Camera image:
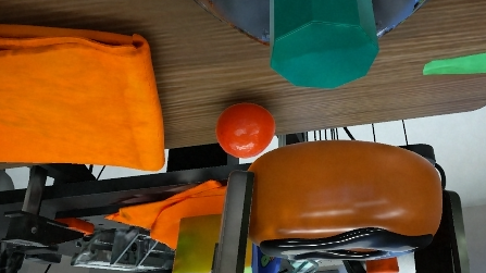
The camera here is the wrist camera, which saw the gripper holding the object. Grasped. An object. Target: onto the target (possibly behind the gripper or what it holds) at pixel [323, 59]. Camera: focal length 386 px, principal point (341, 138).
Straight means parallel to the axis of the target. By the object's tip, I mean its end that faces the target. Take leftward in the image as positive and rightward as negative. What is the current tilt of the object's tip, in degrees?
-6°
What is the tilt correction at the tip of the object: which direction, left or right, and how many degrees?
Left, 6°
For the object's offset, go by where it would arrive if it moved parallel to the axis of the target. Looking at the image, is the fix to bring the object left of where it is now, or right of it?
The fix is to bring it left.
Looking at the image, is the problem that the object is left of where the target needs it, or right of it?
It's right of it.
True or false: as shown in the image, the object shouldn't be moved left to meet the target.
False
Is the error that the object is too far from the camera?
Yes
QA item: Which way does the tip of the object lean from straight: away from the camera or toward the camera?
The tip leans 4° toward the camera.
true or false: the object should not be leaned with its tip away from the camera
false
